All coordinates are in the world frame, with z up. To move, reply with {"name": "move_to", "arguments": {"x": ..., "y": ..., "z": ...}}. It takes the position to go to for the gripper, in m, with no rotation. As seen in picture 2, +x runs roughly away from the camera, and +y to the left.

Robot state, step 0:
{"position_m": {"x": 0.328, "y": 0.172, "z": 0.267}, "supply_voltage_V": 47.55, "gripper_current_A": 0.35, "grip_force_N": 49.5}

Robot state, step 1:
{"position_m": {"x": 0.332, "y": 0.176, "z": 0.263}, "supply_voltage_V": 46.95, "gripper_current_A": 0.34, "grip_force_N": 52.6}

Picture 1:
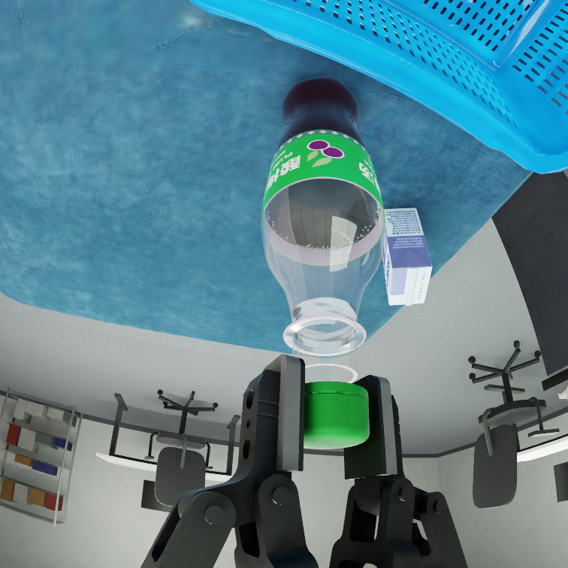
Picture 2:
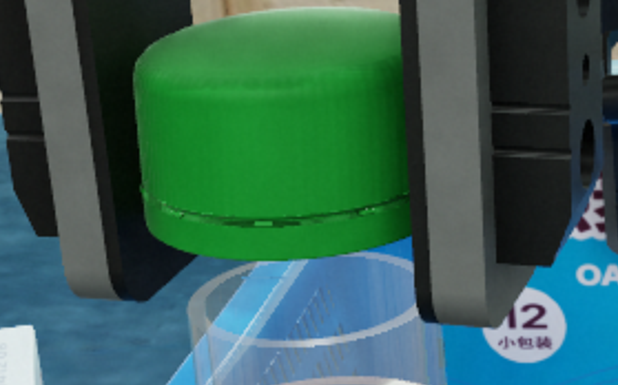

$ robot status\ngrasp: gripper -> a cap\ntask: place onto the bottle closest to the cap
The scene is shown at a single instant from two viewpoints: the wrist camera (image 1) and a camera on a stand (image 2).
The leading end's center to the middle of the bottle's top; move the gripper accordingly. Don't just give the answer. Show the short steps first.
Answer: Now at {"x": 0.332, "y": 0.176, "z": 0.263}
Move by {"x": -0.003, "y": 0.000, "z": -0.009}
x: 0.332 - 0.003 = 0.329
y: 0.176 + 0.000 = 0.176
z: 0.263 - 0.009 = 0.254
Final answer: {"name": "move_to", "arguments": {"x": 0.329, "y": 0.176, "z": 0.254}}
